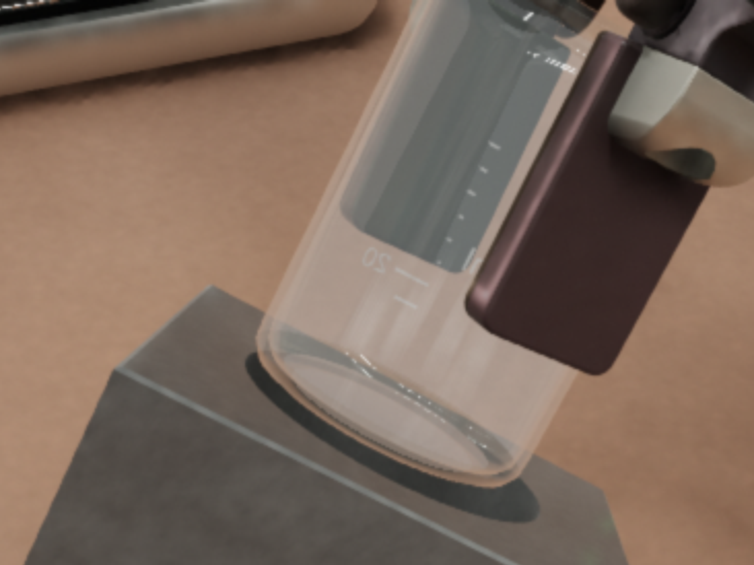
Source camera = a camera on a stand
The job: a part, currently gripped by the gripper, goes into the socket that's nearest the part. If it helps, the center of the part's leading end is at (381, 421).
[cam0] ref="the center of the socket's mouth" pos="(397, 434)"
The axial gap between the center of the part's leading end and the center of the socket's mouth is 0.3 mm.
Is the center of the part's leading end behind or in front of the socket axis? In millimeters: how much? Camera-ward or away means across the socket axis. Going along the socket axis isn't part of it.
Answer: behind, 1 mm

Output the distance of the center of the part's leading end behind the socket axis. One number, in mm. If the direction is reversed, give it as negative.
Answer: +1

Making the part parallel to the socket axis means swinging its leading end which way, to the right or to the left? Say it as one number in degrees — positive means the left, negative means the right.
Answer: 0

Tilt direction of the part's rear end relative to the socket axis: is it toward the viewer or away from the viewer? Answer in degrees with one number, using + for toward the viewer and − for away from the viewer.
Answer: -1
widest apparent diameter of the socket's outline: 333 px
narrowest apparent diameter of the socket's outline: 79 px
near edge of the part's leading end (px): (365, 451)
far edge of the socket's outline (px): (413, 402)
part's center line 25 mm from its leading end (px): (461, 272)
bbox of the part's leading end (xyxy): [253, 350, 502, 494]
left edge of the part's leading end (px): (256, 353)
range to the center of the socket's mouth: 21.0 cm
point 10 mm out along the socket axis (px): (428, 375)
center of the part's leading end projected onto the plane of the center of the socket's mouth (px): (381, 423)
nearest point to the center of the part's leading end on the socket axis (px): (398, 432)
